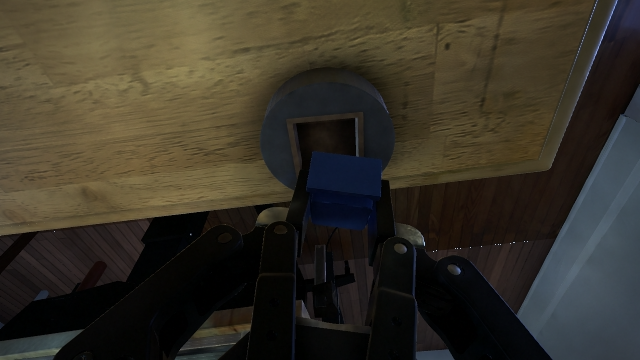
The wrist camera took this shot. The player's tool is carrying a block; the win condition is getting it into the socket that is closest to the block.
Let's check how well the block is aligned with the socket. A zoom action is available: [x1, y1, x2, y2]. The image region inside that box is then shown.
[250, 80, 420, 250]
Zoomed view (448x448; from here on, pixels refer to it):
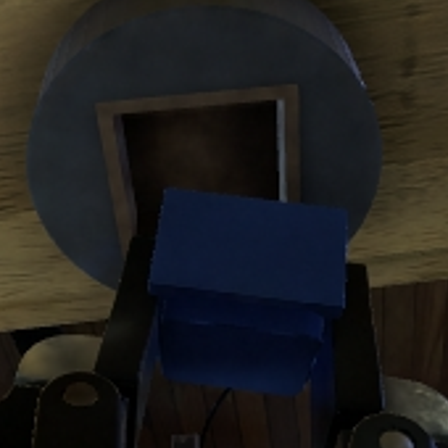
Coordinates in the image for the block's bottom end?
[248, 245]
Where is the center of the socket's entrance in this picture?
[204, 179]
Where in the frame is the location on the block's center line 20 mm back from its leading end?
[237, 341]
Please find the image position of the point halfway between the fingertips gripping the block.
[242, 290]
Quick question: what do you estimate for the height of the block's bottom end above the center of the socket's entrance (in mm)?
19.1 mm
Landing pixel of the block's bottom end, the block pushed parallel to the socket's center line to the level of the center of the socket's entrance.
[241, 189]
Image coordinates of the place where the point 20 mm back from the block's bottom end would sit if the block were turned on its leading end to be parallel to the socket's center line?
[257, 316]
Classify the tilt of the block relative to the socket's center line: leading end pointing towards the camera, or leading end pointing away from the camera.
Towards
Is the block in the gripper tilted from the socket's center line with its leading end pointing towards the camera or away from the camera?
Towards
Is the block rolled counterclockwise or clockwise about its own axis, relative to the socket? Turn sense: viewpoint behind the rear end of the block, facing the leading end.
Clockwise
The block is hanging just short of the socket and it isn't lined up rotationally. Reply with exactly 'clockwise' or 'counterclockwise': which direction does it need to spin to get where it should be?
counterclockwise
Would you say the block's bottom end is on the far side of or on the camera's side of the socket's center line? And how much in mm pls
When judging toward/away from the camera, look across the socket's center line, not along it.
Far side, 3.4 mm
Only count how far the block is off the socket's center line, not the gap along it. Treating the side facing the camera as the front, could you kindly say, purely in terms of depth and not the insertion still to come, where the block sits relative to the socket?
Behind it
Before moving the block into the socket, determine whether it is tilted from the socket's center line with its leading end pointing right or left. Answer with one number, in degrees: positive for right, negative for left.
11
